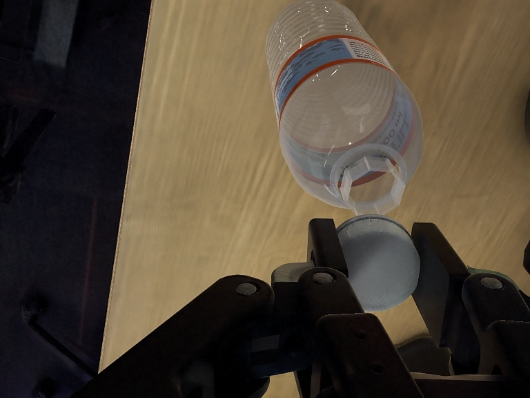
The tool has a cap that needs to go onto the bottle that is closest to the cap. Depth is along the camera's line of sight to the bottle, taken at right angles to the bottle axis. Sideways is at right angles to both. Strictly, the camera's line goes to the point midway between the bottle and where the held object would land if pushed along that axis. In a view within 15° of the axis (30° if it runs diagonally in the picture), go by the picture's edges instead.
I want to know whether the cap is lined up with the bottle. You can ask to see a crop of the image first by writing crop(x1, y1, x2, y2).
crop(240, 90, 460, 310)
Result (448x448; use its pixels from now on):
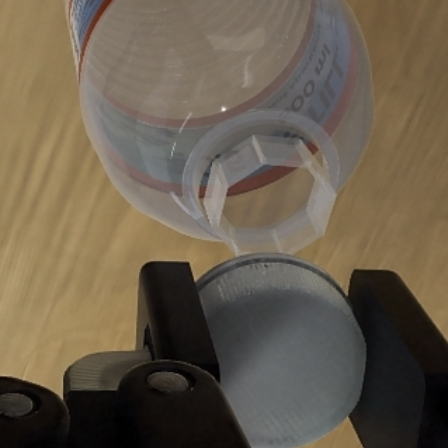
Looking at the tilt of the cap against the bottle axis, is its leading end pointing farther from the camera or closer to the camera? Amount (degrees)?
Farther, 14°
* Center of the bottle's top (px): (273,210)
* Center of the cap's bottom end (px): (261,336)
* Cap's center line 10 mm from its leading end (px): (273,365)
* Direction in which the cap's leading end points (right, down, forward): [0.02, -0.34, 0.94]
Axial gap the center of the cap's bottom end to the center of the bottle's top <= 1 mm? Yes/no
No
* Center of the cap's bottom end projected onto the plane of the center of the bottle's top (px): (220,212)
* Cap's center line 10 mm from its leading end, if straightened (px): (276,379)
